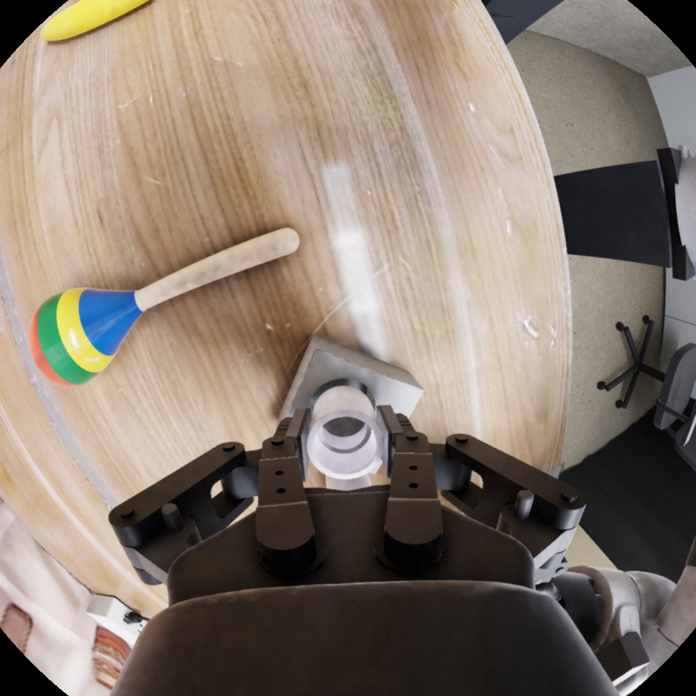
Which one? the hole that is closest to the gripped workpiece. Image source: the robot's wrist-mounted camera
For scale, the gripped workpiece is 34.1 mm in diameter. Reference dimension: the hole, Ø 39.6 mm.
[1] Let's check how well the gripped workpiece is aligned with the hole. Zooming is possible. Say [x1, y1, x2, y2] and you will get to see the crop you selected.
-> [270, 360, 430, 520]
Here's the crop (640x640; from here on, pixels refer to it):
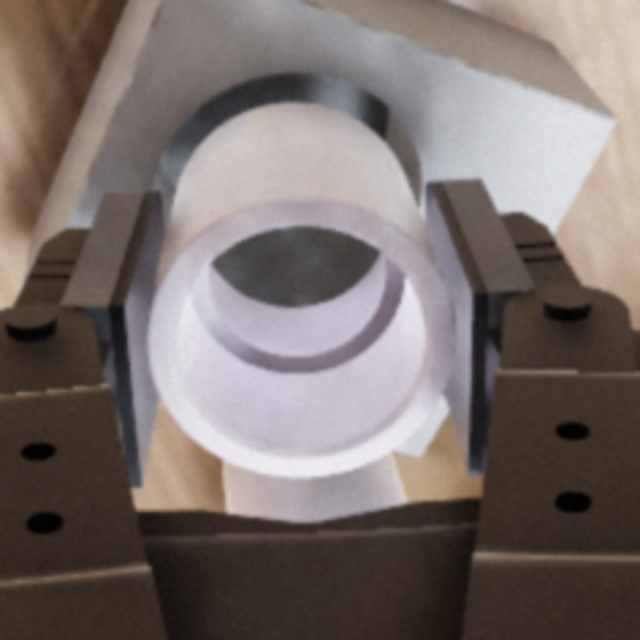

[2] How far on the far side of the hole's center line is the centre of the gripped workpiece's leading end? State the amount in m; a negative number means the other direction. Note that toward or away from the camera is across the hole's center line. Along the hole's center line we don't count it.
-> 0.0000

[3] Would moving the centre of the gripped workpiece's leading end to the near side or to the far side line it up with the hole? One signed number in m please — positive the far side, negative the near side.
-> 0.0000

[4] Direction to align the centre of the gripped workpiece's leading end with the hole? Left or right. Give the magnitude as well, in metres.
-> 0.0002 m right

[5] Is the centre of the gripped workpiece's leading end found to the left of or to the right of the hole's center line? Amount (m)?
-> 0.0002 m left

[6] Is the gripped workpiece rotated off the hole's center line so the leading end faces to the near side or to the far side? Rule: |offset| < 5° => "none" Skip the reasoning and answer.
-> far side

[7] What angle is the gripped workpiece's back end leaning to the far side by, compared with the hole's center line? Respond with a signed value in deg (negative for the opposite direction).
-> -12

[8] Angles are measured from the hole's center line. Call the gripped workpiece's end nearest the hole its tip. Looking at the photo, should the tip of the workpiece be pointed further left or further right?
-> It should be pointed further left.
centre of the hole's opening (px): [289, 197]
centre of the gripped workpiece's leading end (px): [293, 216]
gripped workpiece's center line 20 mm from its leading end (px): [296, 267]
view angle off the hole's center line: 30°
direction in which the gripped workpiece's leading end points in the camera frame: [-0.04, -0.11, 0.99]
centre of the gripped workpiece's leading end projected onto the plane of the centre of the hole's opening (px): [288, 198]
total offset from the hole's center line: 0.0002 m
